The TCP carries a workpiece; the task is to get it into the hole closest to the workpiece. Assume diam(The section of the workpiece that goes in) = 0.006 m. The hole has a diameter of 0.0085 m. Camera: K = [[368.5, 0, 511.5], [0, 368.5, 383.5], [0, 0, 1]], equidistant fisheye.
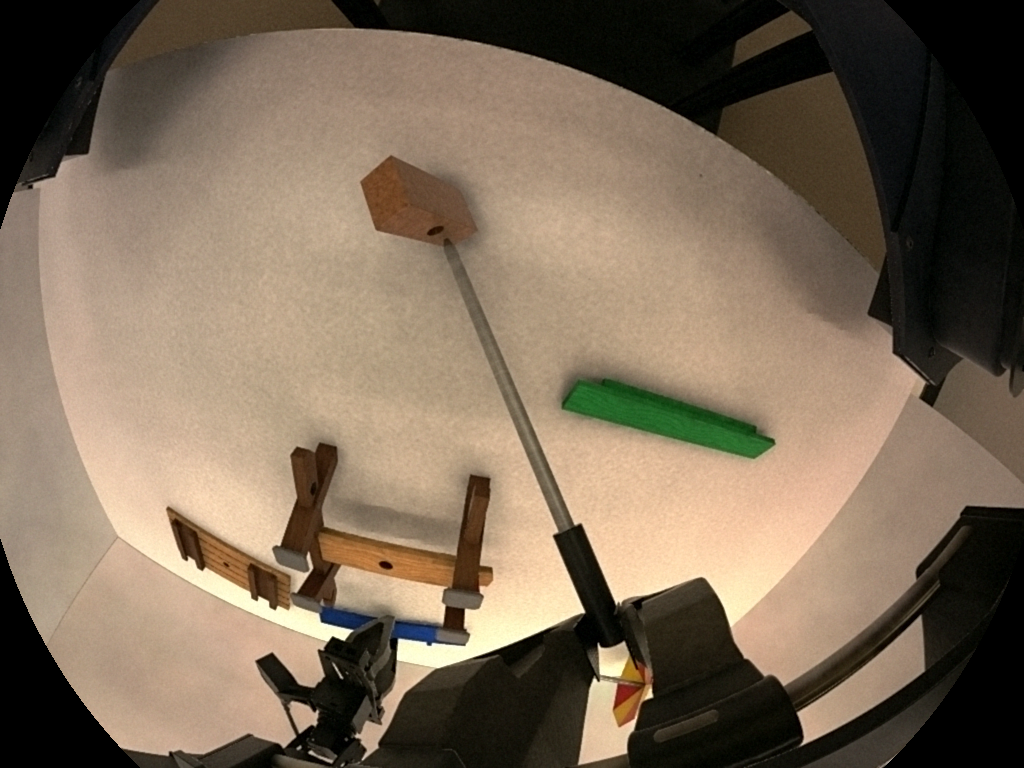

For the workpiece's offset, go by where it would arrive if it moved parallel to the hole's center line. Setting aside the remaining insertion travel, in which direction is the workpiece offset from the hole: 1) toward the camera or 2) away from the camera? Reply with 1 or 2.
2
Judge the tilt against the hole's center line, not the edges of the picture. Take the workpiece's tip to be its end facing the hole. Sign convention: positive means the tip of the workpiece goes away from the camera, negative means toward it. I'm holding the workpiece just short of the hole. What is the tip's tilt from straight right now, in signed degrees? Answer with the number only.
20.7
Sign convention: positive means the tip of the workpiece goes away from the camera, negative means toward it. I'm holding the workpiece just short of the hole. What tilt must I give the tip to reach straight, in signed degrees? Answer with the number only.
-20.7
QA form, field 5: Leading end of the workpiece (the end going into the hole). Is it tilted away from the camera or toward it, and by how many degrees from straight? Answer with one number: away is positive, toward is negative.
20.7°
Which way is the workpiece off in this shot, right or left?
It's off to the right.
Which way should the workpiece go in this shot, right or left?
It should go left.
